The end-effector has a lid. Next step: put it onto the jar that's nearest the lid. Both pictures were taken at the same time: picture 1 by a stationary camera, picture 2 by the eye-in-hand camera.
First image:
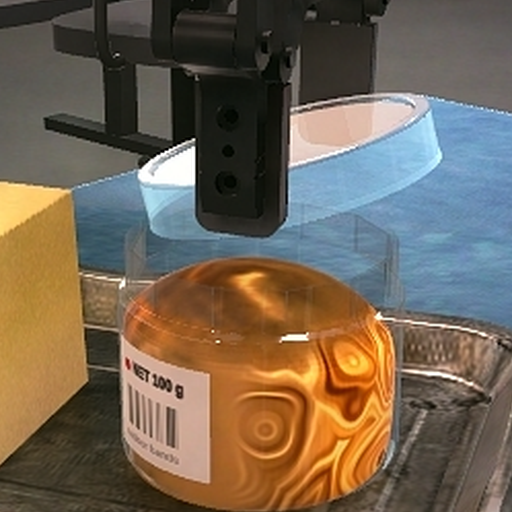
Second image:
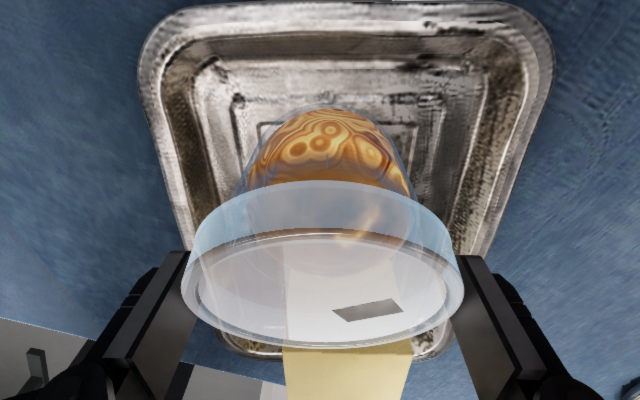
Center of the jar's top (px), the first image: (262, 241)
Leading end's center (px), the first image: (293, 187)
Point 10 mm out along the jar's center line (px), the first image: (262, 208)
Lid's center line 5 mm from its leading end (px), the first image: (289, 170)
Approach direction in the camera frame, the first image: [0.00, 0.93, 0.37]
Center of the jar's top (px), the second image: (323, 251)
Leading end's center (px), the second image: (322, 267)
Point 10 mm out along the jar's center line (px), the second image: (323, 270)
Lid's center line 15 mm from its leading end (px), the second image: (321, 310)
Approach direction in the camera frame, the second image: [0.03, -0.56, 0.83]
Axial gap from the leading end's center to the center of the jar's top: 17.2 mm
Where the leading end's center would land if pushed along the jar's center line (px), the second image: (323, 234)
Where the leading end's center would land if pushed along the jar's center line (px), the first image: (293, 245)

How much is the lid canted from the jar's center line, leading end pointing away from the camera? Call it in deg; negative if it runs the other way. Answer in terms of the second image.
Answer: -15.0

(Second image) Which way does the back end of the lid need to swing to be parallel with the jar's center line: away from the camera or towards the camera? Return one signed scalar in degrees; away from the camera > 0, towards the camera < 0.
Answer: -15.0

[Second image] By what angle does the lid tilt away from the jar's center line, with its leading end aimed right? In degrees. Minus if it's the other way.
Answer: -0.9

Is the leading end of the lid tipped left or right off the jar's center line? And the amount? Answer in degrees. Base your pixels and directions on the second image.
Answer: Left, 0.9°

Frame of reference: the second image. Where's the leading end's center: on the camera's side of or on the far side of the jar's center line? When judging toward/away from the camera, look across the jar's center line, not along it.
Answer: Camera's side

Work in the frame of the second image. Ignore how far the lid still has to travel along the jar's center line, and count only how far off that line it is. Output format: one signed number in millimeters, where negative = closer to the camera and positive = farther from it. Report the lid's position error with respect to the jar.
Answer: -9.1

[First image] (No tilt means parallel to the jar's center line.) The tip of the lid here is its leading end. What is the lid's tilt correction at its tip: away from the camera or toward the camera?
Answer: The tip needs 4.0° away from the camera.
